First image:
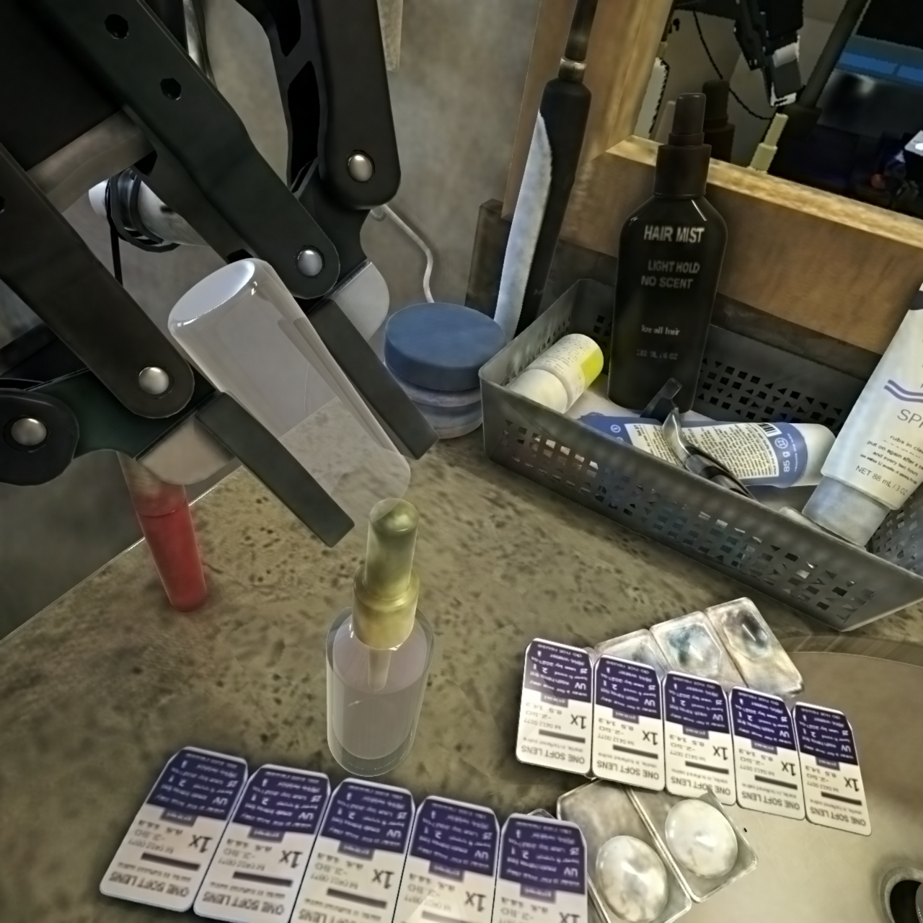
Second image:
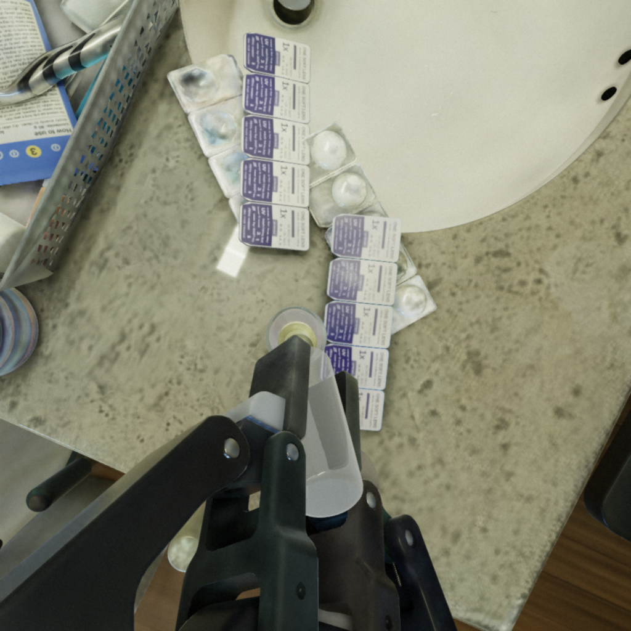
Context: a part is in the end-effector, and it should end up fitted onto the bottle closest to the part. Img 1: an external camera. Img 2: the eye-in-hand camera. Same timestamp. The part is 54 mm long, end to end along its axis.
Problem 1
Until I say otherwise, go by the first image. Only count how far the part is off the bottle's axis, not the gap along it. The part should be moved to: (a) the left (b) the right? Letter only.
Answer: b
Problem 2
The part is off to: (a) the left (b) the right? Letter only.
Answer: a
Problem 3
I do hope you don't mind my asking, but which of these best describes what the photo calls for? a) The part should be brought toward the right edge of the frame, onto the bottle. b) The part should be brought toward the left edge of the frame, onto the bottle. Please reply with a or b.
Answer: a
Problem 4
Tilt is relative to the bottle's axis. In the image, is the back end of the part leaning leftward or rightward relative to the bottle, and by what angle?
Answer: Leftward, 30°
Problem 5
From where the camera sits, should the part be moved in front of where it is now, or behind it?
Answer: behind
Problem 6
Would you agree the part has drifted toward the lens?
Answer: Yes
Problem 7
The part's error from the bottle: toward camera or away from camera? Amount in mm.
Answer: Toward camera, 1 mm.
